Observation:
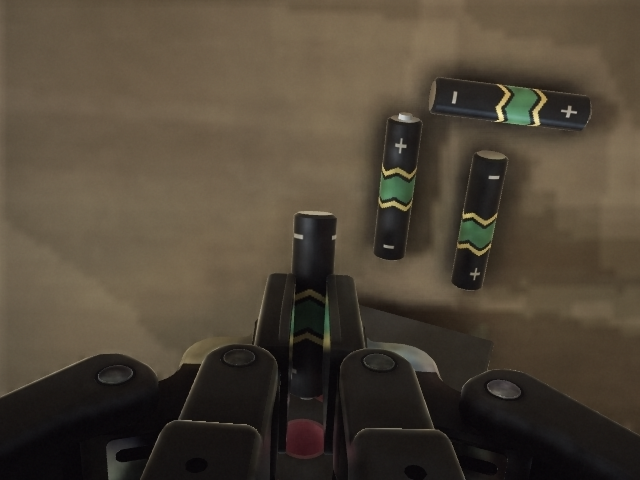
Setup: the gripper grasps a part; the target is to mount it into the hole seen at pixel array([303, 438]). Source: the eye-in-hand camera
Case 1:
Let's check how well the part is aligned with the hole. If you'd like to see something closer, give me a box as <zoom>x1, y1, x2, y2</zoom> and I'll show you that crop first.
<zoom>170, 210, 420, 460</zoom>
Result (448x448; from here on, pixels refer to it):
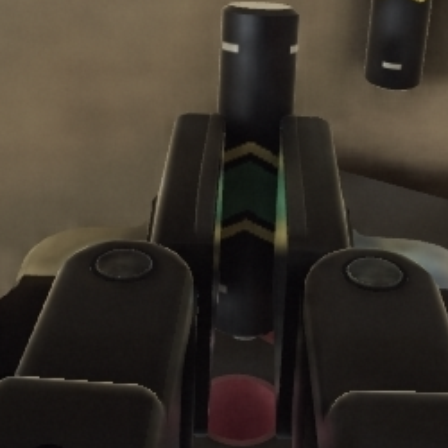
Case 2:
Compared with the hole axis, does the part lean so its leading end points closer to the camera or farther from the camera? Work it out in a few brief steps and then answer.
If it were straight, the part would be seen about 49° from end-on
It's seen about 67° from end-on
Its back end leans 67 - 49 = 18° farther from the camera, so its leading end points closer to the camera
Final answer: Closer
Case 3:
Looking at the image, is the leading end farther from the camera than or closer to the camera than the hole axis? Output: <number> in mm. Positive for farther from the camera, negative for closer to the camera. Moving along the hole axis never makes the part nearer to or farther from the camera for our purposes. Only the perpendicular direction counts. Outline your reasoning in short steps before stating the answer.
Leading end at (244, 334), hole at (239, 408)
Gap along the axis ≈ 5.9 mm
Pushed straight in, it lands at (241, 369)
Its miss has a component of 39.5 px farther from the camera
Scale that way ≈ 5.48 px/mm
Offset = 39.5 / 5.48 = 7.2 mm
Final answer: +7.2
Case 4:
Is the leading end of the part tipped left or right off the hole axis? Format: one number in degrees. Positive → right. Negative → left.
+1
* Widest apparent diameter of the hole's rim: 83 px
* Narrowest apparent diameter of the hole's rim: 60 px
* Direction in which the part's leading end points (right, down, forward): [-0.05, 0.99, 0.15]
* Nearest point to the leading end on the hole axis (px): (242, 373)
